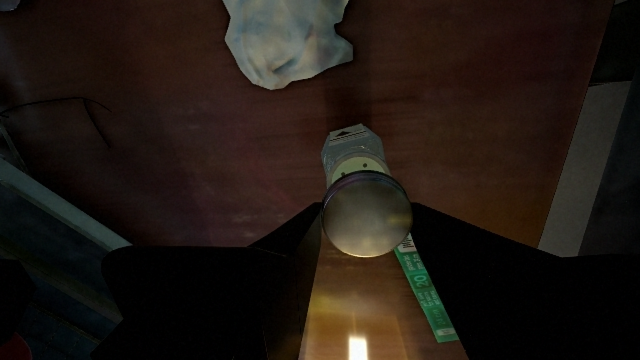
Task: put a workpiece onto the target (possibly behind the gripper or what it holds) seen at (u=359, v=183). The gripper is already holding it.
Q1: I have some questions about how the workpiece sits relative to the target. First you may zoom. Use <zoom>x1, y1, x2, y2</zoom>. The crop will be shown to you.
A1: <zoom>260, 140, 430, 310</zoom>
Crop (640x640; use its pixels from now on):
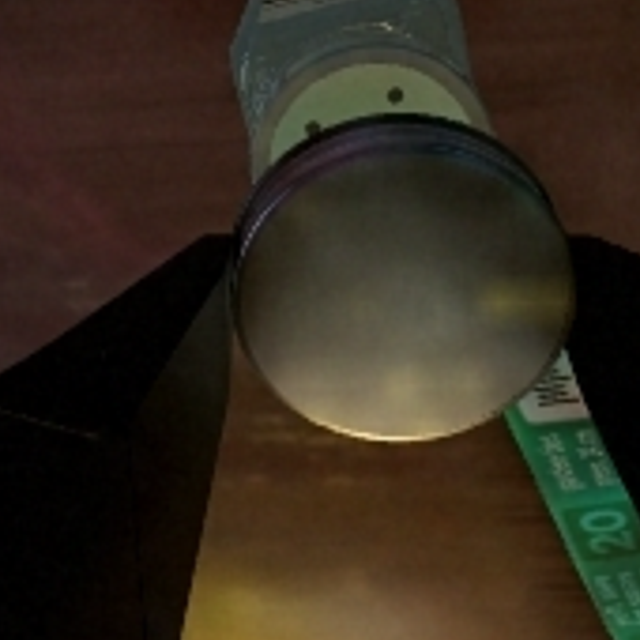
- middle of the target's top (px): (373, 164)
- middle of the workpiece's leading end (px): (391, 266)
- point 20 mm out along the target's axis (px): (387, 217)
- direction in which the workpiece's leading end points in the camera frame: [0.08, -0.35, 0.93]
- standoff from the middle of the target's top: 0.0207 m
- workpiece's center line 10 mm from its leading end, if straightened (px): (400, 304)
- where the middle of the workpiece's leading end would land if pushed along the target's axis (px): (376, 204)
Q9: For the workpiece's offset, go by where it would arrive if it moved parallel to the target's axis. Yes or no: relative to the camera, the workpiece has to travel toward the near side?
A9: Yes
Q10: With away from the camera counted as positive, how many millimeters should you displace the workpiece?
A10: -6.9 mm
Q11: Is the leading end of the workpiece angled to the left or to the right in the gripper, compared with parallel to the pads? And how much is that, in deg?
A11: 1 deg right
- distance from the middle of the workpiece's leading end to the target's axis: 0.0070 m
